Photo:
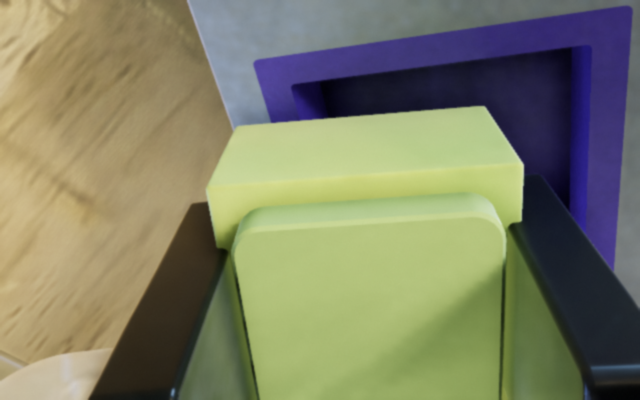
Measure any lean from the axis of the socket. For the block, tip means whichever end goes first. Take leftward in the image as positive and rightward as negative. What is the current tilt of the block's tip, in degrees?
7°

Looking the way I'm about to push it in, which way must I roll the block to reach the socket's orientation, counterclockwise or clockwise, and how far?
Counterclockwise, 6°.

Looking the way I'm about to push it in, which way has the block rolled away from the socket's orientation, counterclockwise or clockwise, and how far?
Clockwise, 6°.

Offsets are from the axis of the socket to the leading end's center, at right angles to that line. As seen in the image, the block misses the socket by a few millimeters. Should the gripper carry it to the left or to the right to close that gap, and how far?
To the right, 10 mm

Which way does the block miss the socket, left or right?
left

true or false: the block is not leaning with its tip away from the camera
false

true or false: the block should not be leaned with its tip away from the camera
true

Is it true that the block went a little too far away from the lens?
Yes
